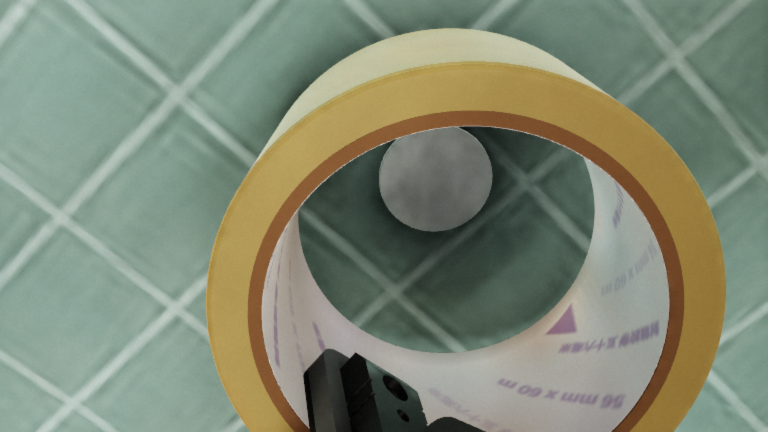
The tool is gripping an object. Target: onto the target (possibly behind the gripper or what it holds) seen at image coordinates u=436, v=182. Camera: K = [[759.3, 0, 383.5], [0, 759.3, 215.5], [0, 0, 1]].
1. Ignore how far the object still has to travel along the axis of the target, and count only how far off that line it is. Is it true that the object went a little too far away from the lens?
Yes
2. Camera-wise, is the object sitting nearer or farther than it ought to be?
farther
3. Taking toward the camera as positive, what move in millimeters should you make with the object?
8.9 mm
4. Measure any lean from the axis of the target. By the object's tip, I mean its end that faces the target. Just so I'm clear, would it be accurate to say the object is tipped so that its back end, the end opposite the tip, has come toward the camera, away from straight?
Yes
